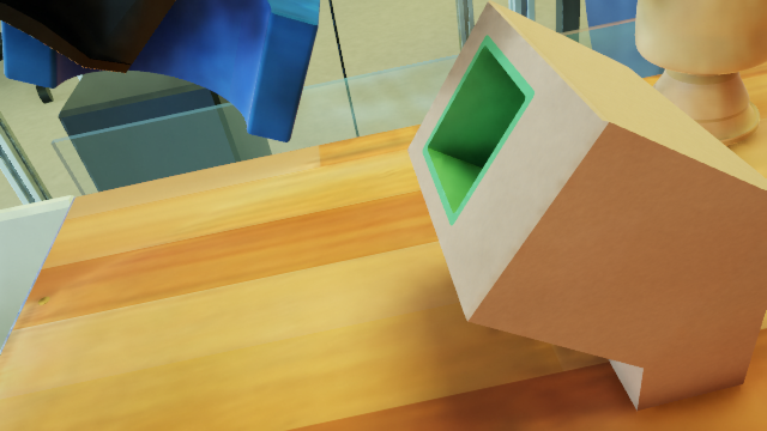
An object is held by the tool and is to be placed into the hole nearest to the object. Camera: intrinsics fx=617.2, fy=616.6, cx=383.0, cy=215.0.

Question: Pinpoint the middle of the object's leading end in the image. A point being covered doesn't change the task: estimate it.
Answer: (306,61)

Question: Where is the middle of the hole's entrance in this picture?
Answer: (469,126)

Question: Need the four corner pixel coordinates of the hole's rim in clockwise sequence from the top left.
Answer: (484,44), (526,97), (453,215), (426,148)

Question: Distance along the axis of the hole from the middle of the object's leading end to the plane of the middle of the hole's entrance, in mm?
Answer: 37.0 mm

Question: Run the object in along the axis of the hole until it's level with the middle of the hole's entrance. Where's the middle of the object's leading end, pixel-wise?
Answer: (442,114)

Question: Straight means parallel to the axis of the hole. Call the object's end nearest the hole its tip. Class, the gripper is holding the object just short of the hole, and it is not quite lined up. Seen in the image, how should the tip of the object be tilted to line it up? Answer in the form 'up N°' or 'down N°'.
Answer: down 7°

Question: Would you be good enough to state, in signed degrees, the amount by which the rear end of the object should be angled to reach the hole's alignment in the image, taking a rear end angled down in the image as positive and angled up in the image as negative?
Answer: -7°

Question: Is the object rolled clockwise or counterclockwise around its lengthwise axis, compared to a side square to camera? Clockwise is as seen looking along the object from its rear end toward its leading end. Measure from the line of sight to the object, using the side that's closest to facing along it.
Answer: clockwise

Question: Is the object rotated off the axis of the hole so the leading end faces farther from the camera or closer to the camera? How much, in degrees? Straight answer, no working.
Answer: closer, 6°

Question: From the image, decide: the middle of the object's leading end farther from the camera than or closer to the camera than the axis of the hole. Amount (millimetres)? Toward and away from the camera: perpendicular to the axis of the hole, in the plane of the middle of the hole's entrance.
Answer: farther, 18.0 mm

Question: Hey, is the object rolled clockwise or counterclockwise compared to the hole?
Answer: clockwise
